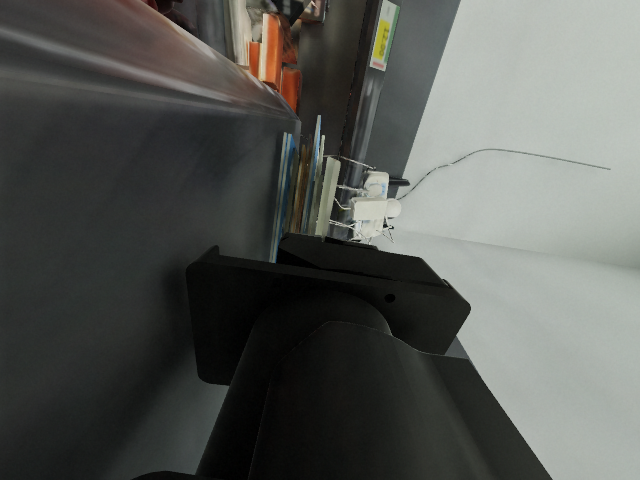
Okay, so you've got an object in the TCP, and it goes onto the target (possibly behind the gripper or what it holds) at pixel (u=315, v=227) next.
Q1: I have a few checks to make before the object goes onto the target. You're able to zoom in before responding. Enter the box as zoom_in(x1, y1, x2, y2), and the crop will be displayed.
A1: zoom_in(150, 80, 480, 410)
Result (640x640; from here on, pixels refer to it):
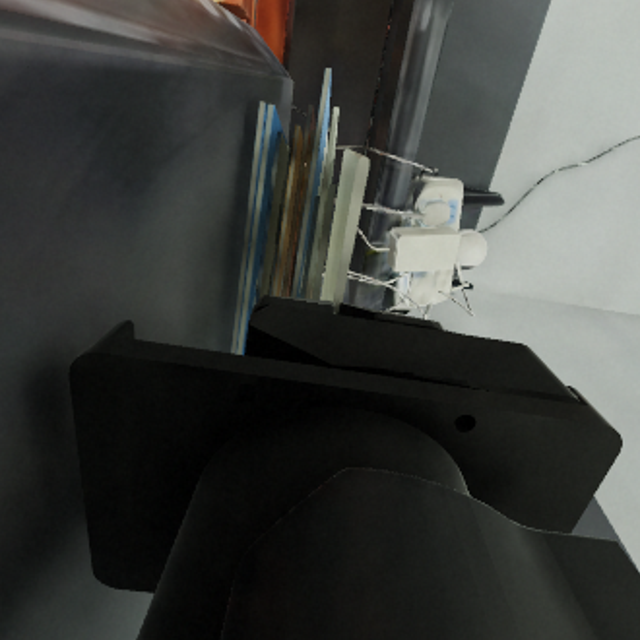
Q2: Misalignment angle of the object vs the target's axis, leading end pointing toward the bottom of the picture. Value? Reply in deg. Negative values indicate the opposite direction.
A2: 0
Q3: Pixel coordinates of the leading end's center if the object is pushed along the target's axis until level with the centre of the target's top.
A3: (324, 261)
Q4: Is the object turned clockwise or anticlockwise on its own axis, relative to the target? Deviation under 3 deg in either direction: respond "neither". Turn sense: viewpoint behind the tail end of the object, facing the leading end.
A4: anticlockwise
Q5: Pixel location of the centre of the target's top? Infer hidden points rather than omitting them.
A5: (320, 286)
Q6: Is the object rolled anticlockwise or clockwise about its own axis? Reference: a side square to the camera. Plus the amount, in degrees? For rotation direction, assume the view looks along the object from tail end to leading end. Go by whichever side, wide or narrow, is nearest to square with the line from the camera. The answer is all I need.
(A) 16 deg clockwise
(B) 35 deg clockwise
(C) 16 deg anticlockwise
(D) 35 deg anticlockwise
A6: C
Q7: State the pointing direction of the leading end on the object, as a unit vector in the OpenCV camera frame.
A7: [-0.99, -0.15, -0.05]
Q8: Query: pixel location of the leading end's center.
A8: (330, 262)
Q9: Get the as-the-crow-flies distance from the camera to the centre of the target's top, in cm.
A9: 26.1 cm
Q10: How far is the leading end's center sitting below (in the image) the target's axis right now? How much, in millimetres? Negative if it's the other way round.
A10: -16.9
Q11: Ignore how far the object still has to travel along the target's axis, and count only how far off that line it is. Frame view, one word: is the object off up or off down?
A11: up
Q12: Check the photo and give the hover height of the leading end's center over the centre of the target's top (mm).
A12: 3.8
